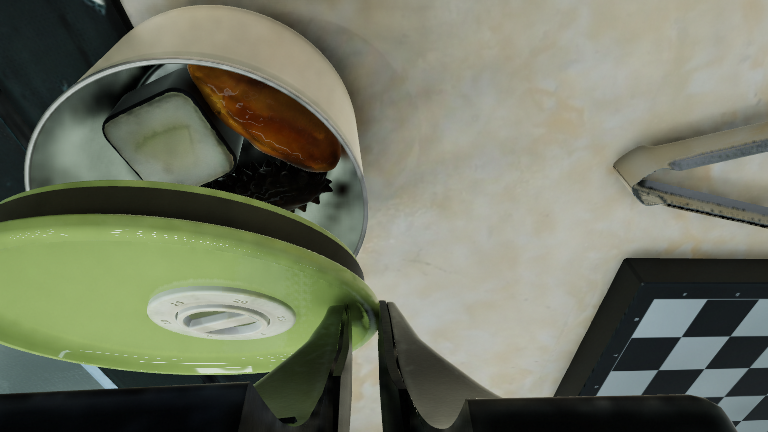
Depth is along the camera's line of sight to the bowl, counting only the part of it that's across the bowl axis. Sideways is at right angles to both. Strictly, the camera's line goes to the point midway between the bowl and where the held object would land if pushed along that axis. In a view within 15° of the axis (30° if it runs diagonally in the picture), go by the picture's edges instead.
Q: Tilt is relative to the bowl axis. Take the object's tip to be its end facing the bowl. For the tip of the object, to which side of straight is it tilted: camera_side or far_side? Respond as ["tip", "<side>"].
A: ["tip", "camera_side"]
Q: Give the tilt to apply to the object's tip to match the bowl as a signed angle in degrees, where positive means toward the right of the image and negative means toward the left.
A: +7°
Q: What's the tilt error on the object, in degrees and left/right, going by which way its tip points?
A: 7° left
